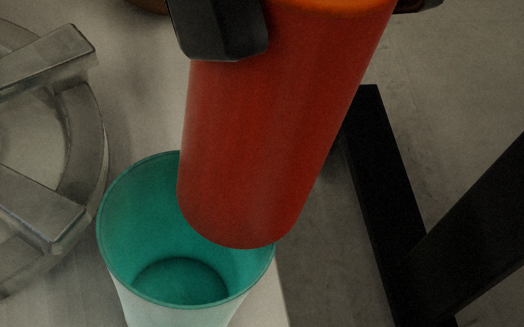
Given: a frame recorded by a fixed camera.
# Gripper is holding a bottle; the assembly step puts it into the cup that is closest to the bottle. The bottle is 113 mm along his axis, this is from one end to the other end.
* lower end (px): (240, 194)
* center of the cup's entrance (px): (190, 224)
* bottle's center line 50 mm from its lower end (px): (272, 80)
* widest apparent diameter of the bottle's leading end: 126 px
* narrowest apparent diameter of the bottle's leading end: 107 px
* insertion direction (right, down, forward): [-0.25, 0.45, 0.86]
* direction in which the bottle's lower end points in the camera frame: [-0.26, 0.45, 0.86]
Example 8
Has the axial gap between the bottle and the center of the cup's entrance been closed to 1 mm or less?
yes
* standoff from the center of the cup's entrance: 0.4 mm
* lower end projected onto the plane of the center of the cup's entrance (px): (239, 195)
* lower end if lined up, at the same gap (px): (190, 223)
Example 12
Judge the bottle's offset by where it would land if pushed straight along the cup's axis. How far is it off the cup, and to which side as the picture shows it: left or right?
11.6 mm to the right
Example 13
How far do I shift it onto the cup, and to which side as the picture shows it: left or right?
11.6 mm to the left
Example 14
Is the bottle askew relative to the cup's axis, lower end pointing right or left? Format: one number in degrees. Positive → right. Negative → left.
-0.3
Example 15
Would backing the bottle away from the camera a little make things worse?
Yes
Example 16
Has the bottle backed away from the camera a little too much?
Yes
